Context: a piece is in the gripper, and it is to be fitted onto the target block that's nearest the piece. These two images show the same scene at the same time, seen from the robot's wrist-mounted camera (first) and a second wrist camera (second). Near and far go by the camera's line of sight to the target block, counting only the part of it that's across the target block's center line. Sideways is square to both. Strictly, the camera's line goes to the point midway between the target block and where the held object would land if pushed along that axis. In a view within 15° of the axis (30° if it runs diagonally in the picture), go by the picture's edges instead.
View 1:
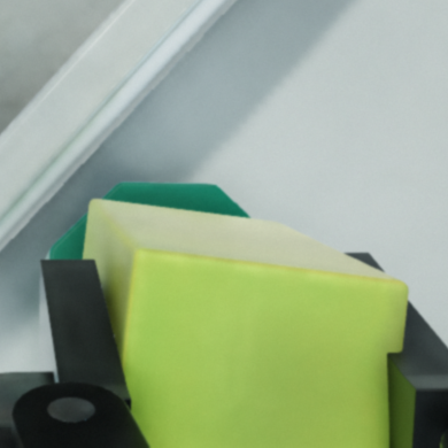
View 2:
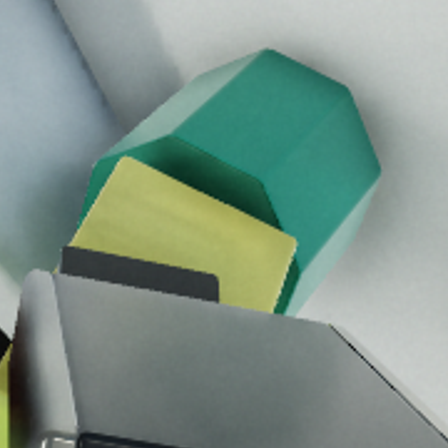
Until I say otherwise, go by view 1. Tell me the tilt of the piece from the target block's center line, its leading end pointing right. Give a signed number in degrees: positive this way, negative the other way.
-1
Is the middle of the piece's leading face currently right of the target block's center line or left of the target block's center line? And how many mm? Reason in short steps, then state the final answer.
Leading end at (174,303), target block at (169,302)
Gap along the axis ≈ 4.4 mm
Pushed straight on, it lands at (170,304)
Its miss has a component of 0.7 px right
Scale that way ≈ 6.4 px/mm
Offset = 0.7 / 6.4 = 0.1 mm
So: right, 0.1 mm
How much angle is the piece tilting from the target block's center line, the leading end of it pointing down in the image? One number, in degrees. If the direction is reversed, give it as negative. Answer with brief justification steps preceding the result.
Leading end at (174,303)
50 mm back along its center line: (240,379)
If it were straight, that would be at (230,291)
The difference has a component of 87.8 px down in the image
At about 8.98 px/mm, that's 87.8 / 8.98 = 9.8 mm
Its back end leans asin(9.8 / 50) = 11° that way, so its leading end points up in the image
So: -11
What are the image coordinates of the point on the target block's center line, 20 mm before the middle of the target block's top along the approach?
(187,298)
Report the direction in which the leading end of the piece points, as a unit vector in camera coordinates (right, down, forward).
[0.00, 0.06, 1.00]
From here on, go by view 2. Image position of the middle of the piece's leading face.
(175,269)
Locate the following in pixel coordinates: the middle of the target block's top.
(185,257)
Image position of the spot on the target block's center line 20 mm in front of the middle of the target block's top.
(128,317)
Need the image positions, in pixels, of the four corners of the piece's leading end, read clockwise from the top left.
(123,151), (300,237), (223,378), (59,300)
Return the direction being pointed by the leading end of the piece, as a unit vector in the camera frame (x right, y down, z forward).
[0.24, -0.57, 0.78]
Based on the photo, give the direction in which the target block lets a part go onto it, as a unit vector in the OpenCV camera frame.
[0.42, -0.51, 0.75]
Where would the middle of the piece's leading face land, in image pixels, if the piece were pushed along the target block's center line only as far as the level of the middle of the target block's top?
(187,257)
